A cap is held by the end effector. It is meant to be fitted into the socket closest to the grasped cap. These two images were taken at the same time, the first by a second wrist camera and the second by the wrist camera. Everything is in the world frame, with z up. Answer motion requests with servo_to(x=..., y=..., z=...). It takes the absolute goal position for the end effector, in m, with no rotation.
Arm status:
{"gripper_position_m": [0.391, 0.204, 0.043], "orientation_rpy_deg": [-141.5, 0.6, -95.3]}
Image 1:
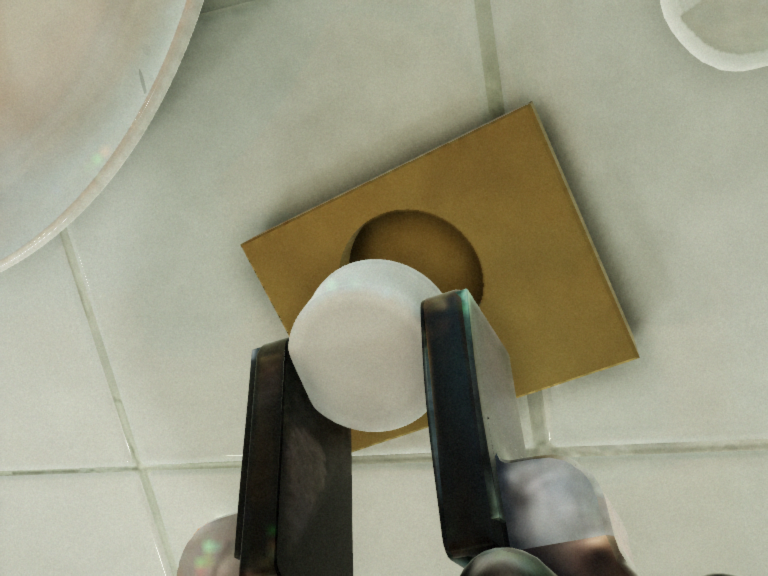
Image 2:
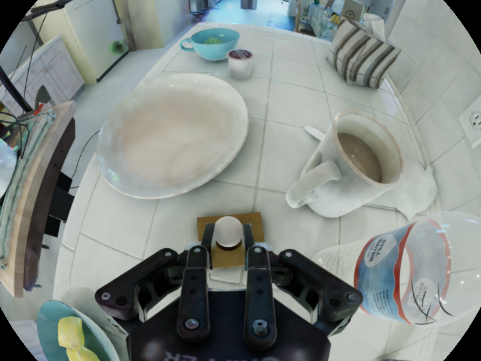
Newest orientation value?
[-141.5, 0.6, -95.3]
